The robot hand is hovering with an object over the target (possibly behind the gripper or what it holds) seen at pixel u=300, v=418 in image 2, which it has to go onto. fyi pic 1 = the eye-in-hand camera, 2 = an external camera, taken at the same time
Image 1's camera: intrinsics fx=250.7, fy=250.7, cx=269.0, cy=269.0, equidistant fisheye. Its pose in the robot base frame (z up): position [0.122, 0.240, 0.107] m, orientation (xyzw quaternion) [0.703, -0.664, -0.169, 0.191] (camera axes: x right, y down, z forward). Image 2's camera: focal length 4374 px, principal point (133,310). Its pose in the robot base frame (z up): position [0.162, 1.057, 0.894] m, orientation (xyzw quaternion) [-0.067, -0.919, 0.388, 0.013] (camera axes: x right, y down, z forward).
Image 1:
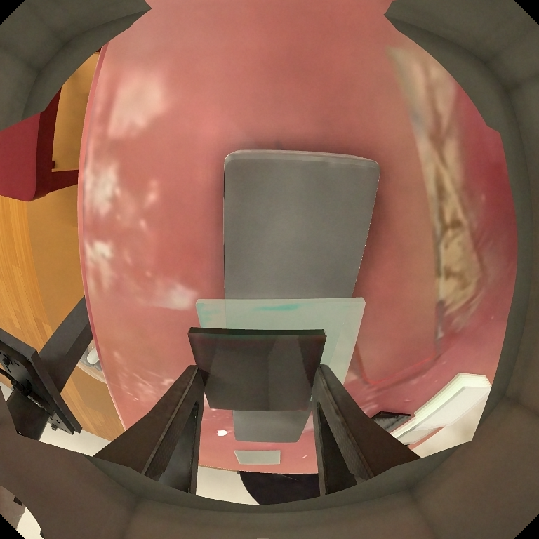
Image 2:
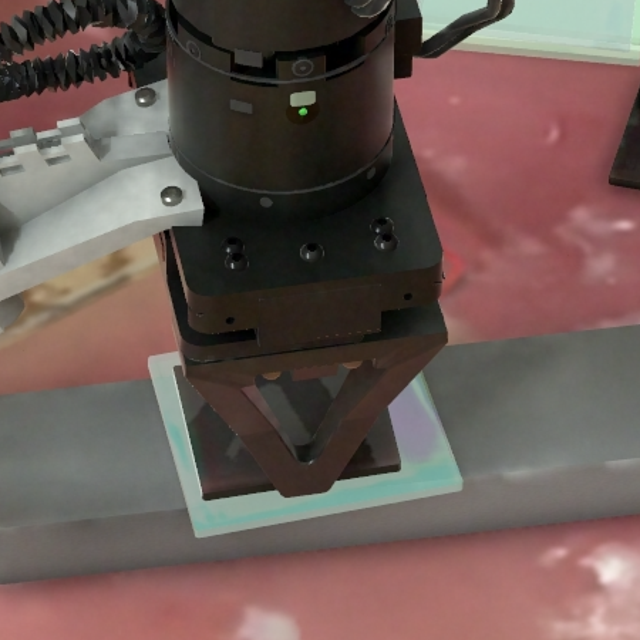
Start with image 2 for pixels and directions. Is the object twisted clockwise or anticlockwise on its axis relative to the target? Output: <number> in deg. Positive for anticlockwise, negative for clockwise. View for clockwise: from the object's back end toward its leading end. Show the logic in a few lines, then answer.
Across its leading end, its midline runs from (186,436) to (389,407)
Matched to the target, that would run from (187,439) to (388,404)
So it's rolled about 2° clockwise
Answer: -2
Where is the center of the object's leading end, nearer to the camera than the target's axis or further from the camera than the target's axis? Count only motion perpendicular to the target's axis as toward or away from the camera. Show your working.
Image 2: leading end at (288,422), target at (300,418)
Image 1: leading end at (257,375), target at (281,364)
Let g be the gap along the axis, d the offset away from image 2's camera, and s the offset to the right in image 2
s ≈ -3.3 mm
In image 2 it looks -0.9 mm out along the axis: 0.7 g + 0.72 d = -0.9
In image 1 it looks -10.6 mm across the axis (right is positive): 0.96 d - 0.29 s = -10.6
Solving: g = 11.1 mm, d = -12.0 mm
Answer: nearer
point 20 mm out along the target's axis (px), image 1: (284,399)
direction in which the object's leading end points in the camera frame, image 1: [-0.03, -0.49, 0.87]
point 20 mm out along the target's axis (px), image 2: (300,367)
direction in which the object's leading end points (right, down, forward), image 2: [0.03, 0.72, 0.69]
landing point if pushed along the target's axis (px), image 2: (288,450)
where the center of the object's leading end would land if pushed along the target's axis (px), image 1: (258,356)
